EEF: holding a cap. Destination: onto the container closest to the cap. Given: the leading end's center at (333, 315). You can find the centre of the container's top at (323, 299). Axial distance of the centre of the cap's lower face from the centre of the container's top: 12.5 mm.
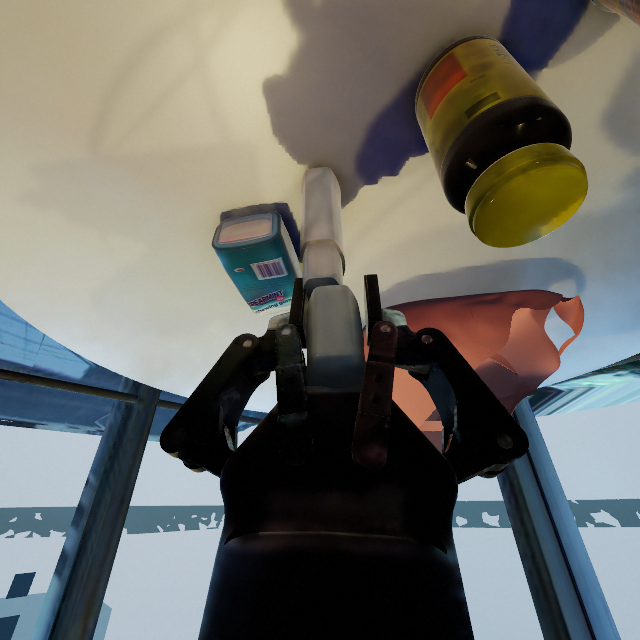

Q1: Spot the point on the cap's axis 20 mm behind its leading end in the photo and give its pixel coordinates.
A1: (335, 343)
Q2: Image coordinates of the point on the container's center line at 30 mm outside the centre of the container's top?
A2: (324, 345)
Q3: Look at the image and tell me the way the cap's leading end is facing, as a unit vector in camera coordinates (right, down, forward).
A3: [-0.01, -0.75, 0.67]
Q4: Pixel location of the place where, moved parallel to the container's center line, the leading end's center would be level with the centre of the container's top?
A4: (332, 297)
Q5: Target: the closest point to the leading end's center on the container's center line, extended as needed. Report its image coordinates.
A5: (324, 317)
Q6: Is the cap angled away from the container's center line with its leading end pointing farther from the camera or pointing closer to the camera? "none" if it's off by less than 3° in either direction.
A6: Farther
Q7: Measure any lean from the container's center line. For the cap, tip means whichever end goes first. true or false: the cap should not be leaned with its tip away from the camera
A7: true
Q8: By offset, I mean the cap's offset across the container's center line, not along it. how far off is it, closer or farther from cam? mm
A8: closer, 2.2 mm
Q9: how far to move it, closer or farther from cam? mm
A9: farther, 2.2 mm
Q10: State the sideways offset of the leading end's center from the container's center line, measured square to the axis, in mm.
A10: 5.8
